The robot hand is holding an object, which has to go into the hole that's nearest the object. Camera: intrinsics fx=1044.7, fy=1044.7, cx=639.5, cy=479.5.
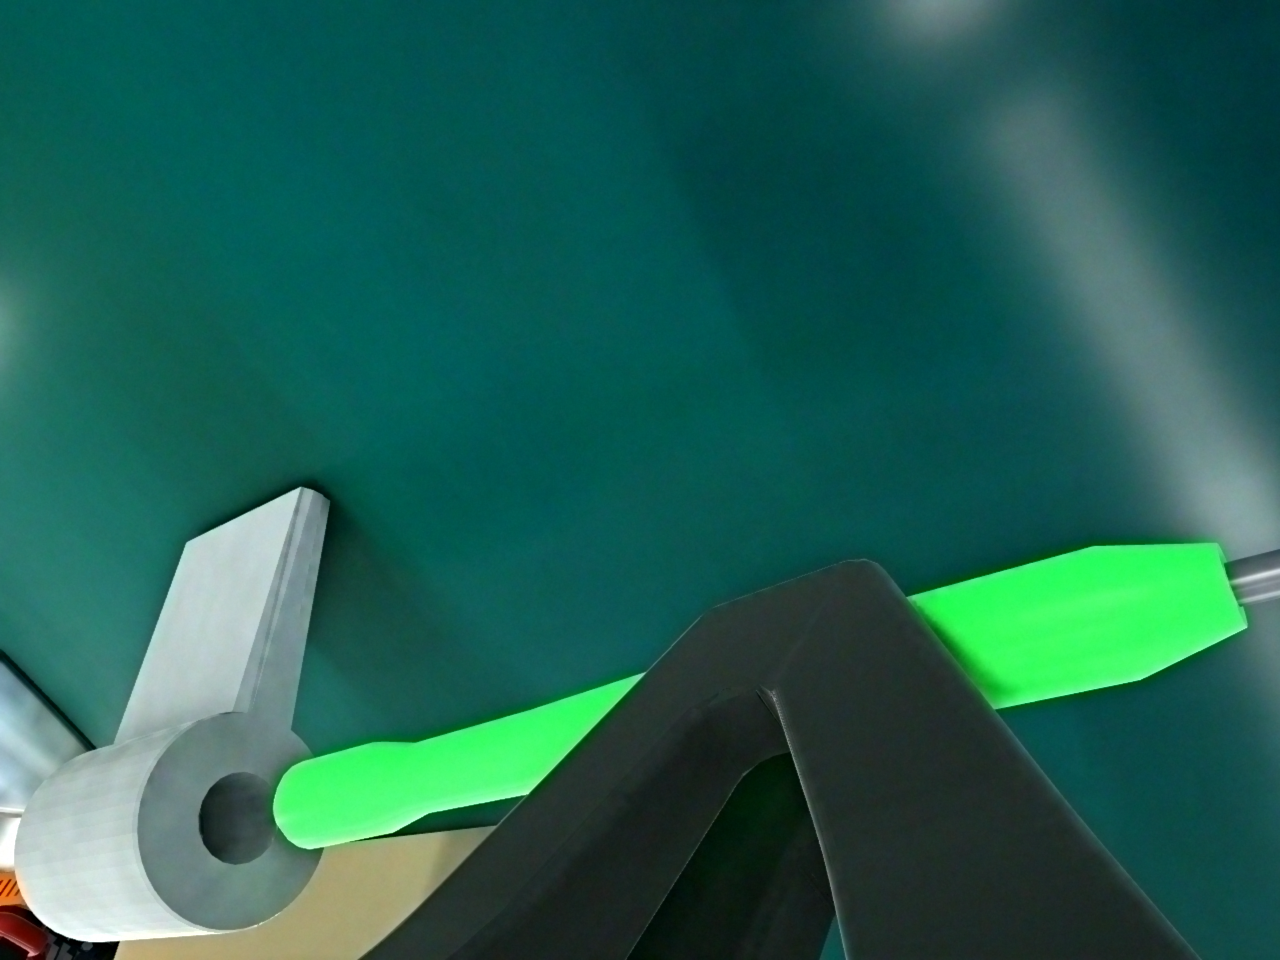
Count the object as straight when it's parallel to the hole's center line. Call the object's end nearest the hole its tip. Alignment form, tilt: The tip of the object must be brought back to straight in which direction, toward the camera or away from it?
The tip must be brought back 4° away from the camera.
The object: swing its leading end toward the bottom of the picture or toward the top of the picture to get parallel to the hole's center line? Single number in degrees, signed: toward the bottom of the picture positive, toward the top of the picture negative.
-2
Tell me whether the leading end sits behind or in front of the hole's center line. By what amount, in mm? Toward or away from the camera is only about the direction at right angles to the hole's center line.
0 mm
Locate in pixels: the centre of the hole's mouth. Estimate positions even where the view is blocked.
(240, 817)
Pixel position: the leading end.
(294, 807)
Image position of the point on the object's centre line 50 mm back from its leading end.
(704, 711)
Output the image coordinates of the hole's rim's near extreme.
(198, 825)
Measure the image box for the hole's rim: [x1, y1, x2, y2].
[198, 771, 279, 864]
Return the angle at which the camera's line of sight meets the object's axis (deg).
38°
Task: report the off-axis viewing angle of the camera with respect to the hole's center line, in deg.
31°
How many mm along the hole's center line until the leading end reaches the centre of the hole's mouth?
9 mm
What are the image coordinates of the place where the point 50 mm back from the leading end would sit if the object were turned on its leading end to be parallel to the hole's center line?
(682, 736)
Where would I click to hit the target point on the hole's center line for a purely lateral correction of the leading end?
(290, 808)
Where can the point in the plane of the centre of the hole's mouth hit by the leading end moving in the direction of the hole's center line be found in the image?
(244, 817)
